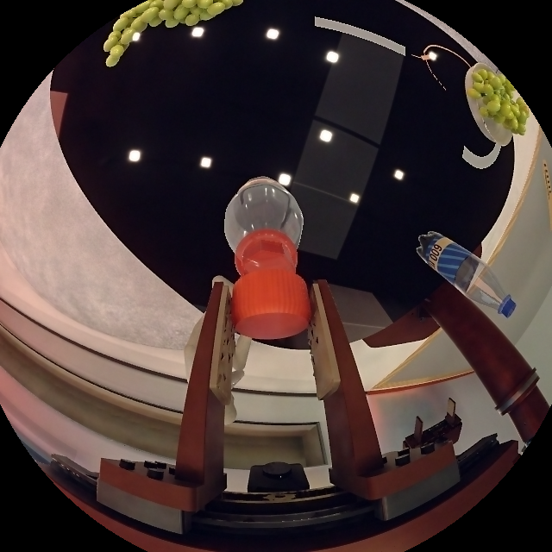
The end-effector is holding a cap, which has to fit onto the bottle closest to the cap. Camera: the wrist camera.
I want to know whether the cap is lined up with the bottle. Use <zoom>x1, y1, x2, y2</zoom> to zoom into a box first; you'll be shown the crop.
<zoom>220, 230, 360, 370</zoom>
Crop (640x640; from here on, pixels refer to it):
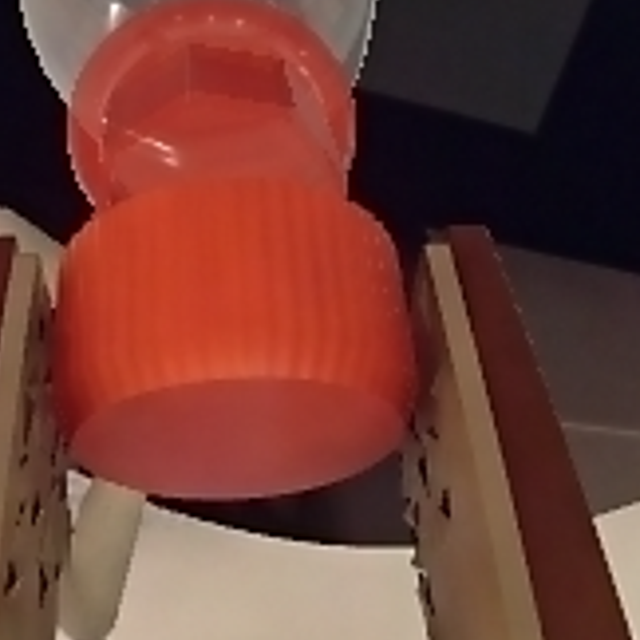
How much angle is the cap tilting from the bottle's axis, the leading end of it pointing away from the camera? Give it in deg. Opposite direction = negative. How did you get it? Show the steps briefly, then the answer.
Leading end at (228, 280)
10 mm back along its center line: (234, 381)
If it were straight, that would be at (234, 349)
The difference has a component of 38.7 px further from the camera
At about 9.32 px/mm, that's 38.7 / 9.32 = 4.2 mm
Its tail end leans asin(4.2 / 10) = 25° that way, so its leading end points nearer to the camera
Final answer: -25
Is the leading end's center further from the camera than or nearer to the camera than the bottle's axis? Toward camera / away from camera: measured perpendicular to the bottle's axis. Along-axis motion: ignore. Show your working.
Leading end at (228, 280), bottle at (218, 210)
Gap along the axis ≈ 7.7 mm
Pushed straight on, it lands at (224, 235)
Its miss has a component of 25.2 px further from the camera
Scale that way ≈ 8.99 px/mm
Offset = 25.2 / 8.99 = 2.8 mm
Final answer: further
